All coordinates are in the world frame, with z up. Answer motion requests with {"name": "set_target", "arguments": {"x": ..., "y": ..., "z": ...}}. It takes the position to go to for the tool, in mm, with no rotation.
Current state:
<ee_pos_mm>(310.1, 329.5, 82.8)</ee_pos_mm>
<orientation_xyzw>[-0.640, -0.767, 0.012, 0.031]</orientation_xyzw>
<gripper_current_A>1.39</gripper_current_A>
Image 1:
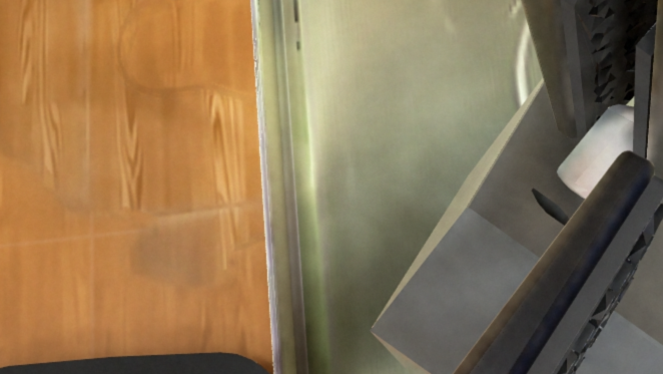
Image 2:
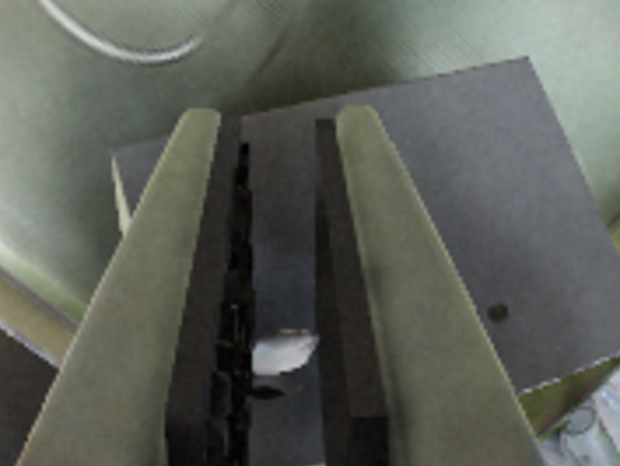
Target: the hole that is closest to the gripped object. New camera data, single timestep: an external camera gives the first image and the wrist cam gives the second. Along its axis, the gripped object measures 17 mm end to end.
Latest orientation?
[-0.640, -0.767, 0.012, 0.031]

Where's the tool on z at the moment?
82.8
